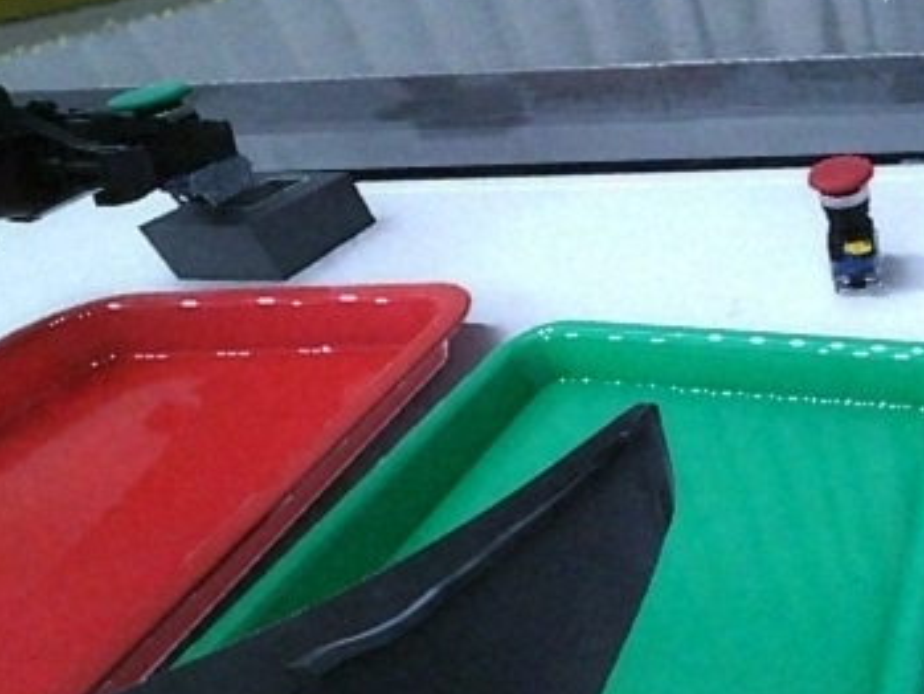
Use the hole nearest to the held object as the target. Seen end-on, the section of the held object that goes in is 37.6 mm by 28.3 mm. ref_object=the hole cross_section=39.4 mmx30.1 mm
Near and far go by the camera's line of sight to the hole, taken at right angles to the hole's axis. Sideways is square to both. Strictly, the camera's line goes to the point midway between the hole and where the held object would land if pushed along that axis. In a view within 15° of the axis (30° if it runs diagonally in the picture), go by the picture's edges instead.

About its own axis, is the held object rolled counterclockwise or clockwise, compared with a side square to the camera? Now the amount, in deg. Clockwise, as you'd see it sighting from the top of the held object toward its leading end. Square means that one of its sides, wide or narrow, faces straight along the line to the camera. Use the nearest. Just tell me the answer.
Counterclockwise, 33°
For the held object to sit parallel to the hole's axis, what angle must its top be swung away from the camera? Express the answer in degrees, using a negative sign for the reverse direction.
1
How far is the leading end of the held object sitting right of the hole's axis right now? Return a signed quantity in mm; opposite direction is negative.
-17.7
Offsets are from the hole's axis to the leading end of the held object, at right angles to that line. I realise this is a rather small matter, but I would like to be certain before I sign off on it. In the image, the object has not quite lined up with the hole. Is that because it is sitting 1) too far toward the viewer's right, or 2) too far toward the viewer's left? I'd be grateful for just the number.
2
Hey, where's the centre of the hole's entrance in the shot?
(260, 192)
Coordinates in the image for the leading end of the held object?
(219, 193)
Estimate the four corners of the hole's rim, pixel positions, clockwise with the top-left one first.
(212, 207), (270, 178), (306, 178), (250, 207)
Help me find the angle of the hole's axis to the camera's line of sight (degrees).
72°
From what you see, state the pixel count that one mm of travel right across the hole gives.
2.0
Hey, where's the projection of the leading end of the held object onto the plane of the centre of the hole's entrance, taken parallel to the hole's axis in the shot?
(225, 202)
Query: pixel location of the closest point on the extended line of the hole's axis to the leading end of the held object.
(255, 184)
